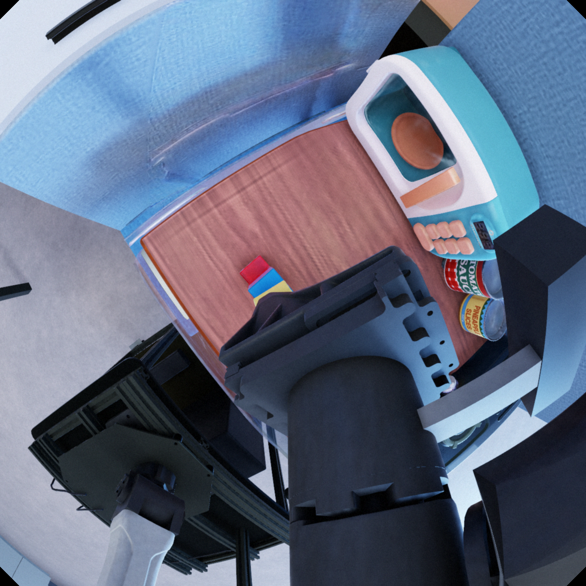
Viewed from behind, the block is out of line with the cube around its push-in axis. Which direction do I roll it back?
Counterclockwise

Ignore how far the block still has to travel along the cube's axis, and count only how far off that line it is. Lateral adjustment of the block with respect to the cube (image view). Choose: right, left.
Left

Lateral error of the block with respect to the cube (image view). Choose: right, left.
Right

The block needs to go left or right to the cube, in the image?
Left

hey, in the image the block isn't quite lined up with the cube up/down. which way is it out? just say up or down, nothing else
down

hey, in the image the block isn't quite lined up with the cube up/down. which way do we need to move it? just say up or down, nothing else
up

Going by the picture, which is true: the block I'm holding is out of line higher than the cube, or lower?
lower
